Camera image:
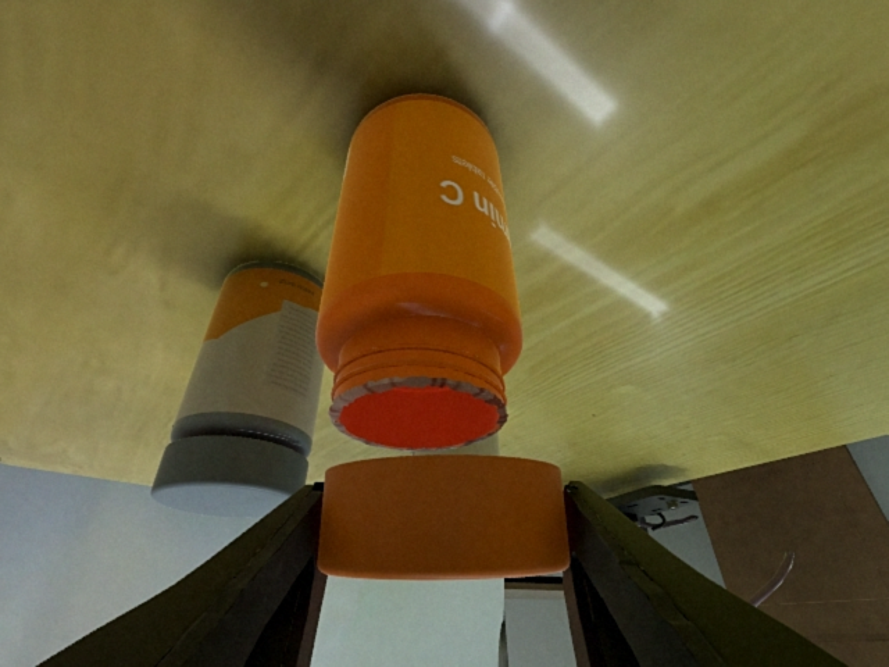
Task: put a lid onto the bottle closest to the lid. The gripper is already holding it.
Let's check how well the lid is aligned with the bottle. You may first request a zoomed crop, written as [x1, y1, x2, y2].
[230, 237, 660, 667]
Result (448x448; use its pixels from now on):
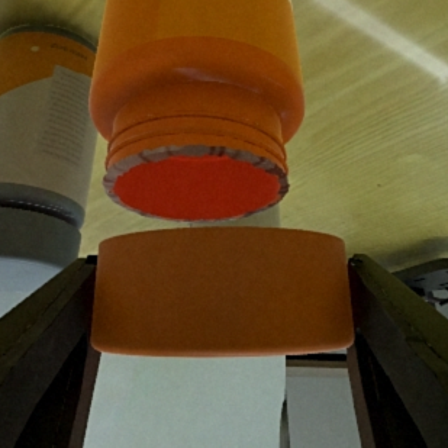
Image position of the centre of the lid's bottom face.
(221, 245)
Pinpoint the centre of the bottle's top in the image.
(197, 192)
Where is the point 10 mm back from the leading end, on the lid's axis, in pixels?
(222, 297)
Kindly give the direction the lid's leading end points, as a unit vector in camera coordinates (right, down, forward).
[-0.01, -0.91, 0.42]
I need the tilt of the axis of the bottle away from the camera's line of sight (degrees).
67 degrees
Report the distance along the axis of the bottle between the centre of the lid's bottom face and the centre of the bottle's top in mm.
10.7 mm
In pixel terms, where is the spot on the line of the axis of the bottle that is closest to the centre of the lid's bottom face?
(196, 241)
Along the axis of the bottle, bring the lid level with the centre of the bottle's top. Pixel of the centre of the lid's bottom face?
(221, 197)
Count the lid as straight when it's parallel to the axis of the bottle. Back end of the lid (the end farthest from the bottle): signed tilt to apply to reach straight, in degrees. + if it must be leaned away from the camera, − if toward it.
-10°
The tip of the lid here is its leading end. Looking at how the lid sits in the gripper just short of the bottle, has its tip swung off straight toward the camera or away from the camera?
Its tip has swung 10° toward the camera.
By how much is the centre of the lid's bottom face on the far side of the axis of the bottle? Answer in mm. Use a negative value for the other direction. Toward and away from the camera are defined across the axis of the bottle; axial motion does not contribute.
2.8
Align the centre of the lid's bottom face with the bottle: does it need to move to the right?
no
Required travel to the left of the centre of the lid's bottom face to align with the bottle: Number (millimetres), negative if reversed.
5.3
